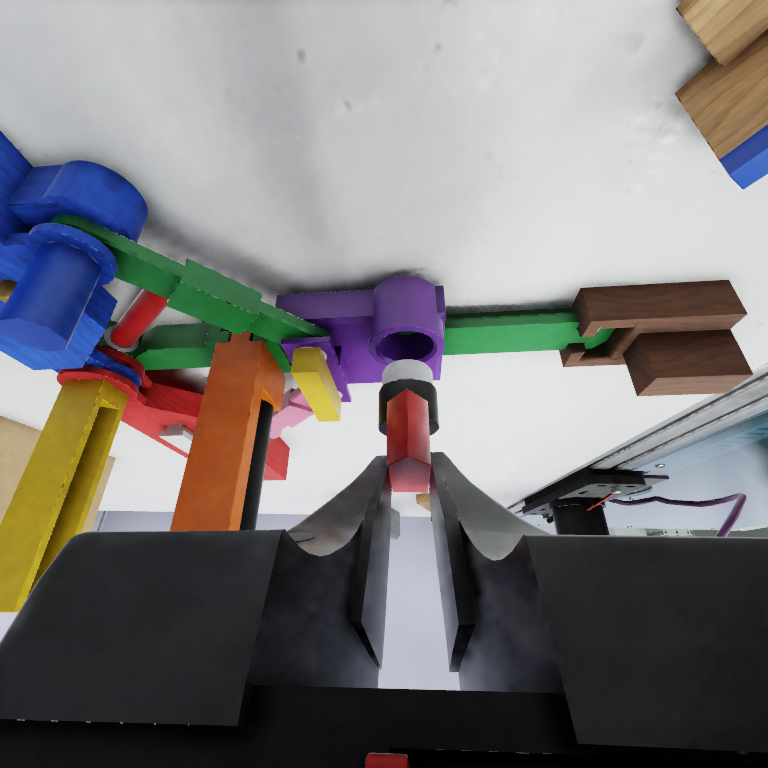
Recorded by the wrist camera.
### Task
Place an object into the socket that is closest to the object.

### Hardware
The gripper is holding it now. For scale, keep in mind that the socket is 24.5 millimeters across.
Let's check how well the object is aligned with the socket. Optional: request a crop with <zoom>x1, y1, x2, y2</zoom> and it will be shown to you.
<zoom>300, 270, 560, 530</zoom>
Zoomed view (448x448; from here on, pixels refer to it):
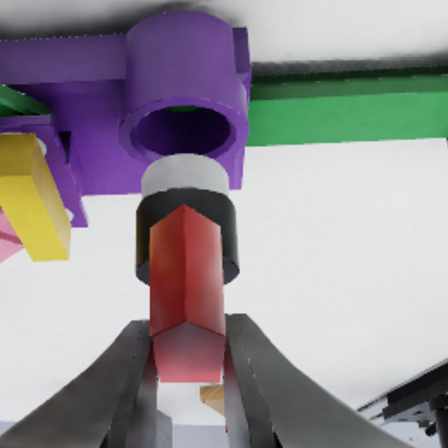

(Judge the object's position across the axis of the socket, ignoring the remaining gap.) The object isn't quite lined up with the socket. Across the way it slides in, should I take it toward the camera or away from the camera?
away

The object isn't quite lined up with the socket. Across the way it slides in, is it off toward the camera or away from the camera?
toward

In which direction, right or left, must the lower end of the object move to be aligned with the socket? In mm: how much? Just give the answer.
Left, 0.1 mm

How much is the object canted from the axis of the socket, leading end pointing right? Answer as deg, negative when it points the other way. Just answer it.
0

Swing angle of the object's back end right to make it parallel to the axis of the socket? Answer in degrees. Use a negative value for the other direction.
0

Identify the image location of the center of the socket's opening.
(183, 137)

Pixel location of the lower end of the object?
(184, 173)

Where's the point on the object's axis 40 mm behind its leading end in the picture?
(188, 332)

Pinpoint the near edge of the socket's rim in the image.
(182, 106)

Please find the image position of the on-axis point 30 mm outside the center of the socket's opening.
(186, 242)

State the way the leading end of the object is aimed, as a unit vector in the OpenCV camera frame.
[0.01, -0.88, 0.47]

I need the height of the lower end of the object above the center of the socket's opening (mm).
13.0 mm

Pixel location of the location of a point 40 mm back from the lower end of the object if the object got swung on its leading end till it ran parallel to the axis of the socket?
(189, 331)

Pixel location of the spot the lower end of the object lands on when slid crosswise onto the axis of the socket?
(184, 180)

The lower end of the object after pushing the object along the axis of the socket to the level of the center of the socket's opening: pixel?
(183, 129)

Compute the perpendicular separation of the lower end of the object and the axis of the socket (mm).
3.7 mm
